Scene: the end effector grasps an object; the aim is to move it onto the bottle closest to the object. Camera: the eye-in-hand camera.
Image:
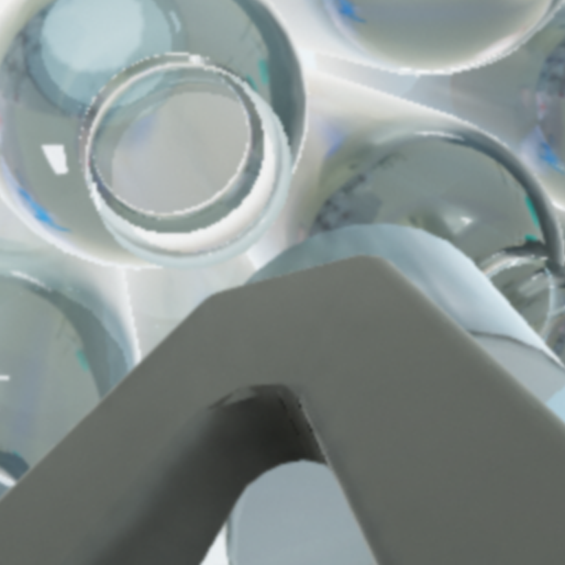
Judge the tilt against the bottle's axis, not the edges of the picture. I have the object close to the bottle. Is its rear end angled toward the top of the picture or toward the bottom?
Bottom

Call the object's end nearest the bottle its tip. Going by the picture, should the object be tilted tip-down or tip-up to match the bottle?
tip-down

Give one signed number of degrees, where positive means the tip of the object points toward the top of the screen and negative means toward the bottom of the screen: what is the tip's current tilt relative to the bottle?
9

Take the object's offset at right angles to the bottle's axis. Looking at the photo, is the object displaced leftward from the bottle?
No

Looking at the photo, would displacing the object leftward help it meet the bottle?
Yes

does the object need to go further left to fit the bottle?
yes

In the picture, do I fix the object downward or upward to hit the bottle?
Fix it upward in the picture.

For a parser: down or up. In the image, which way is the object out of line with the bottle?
down

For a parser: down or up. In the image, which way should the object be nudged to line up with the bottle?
up

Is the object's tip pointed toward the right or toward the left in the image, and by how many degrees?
Toward the right, 4°

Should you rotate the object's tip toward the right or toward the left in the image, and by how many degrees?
Toward the left, 4°

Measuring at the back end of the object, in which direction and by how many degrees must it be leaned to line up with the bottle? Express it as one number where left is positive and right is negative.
-4°
